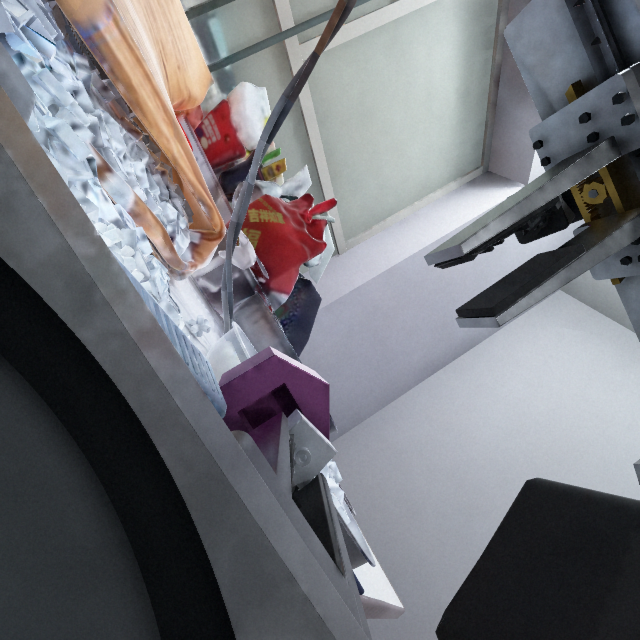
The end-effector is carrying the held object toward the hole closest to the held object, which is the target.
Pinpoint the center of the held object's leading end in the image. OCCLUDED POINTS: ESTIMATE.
(295, 442)

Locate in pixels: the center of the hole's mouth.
(274, 419)

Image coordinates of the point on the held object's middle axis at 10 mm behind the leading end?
(300, 451)

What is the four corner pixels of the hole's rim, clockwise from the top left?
(237, 412), (284, 382), (310, 426), (265, 456)

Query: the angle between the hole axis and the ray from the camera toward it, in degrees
18

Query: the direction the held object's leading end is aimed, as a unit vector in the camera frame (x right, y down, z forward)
[-0.22, 0.02, 0.98]

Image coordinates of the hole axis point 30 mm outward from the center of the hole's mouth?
(282, 451)

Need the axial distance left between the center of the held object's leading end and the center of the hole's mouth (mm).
2.8

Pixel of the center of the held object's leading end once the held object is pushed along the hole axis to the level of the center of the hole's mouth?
(294, 439)

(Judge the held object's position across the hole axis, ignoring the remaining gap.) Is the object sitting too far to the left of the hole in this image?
No

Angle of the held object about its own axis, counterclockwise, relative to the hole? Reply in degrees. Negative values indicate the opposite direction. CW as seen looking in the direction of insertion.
+14

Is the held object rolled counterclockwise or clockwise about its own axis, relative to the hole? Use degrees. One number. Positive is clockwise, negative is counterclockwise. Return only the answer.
-14

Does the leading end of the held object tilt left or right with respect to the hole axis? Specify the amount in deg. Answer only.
2° left

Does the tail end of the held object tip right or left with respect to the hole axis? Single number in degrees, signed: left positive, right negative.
-2

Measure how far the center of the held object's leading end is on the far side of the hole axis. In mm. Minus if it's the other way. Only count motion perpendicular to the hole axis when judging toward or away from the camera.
+9.9

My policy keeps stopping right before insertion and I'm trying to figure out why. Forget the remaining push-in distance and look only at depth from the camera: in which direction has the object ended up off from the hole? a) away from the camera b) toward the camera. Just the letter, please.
a

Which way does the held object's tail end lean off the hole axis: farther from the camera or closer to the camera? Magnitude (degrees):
2° closer

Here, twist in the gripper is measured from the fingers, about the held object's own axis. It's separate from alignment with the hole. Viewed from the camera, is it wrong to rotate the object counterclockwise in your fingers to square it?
Yes

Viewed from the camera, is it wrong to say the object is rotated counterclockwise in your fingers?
No
